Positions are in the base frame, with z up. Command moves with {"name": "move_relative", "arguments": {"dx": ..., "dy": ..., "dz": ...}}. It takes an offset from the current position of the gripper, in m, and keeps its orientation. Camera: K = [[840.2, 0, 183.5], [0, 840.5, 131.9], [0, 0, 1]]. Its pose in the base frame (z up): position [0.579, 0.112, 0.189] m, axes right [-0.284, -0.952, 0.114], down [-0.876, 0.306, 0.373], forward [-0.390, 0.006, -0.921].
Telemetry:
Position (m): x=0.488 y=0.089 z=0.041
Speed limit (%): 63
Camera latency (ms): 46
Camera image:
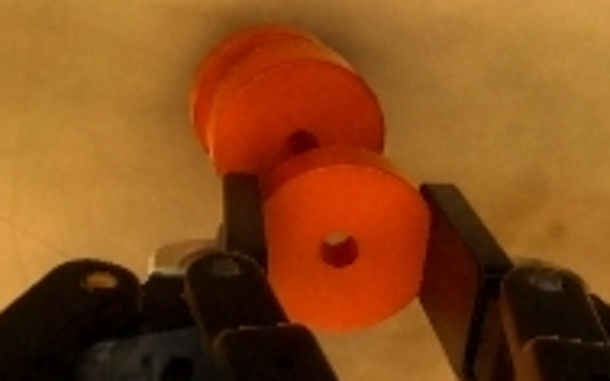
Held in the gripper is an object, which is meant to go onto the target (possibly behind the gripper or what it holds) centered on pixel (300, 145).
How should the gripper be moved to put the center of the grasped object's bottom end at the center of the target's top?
{"name": "move_relative", "arguments": {"dx": 0.015, "dy": 0.001, "dz": -0.010}}
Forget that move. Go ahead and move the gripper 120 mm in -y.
{"name": "move_relative", "arguments": {"dx": 0.000, "dy": -0.120, "dz": 0.000}}
